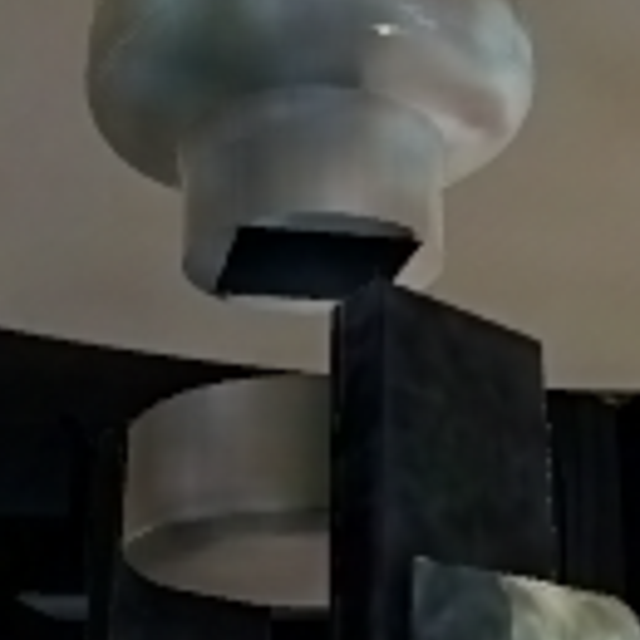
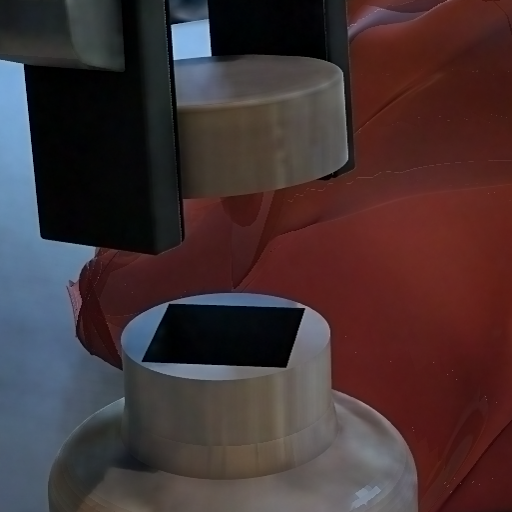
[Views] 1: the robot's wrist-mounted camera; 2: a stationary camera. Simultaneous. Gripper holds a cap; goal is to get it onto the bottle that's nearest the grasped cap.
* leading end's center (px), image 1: (313, 449)
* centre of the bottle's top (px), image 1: (313, 267)
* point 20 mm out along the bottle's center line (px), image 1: (315, 431)
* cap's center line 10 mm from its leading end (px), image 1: (312, 539)
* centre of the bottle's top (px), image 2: (225, 334)
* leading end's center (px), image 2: (213, 165)
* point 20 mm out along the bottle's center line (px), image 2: (219, 207)
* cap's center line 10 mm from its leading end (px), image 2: (208, 98)
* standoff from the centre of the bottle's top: 23.8 mm
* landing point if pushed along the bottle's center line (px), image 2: (220, 314)
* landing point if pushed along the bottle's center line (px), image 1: (310, 242)

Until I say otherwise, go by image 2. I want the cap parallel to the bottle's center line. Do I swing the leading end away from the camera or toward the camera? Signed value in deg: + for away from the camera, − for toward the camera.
6

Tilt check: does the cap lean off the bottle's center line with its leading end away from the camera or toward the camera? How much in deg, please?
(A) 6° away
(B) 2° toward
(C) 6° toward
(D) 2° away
C

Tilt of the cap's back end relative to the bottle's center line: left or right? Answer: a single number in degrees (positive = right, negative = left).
-2

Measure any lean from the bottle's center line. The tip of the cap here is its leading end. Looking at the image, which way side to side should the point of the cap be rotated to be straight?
Left

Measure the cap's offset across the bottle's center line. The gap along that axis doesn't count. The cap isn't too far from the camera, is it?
Yes, it is.

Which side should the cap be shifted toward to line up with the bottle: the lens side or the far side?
the lens side

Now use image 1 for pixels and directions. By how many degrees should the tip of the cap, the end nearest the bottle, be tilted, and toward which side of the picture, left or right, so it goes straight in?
2° to the left

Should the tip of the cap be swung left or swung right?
It should be swung left.
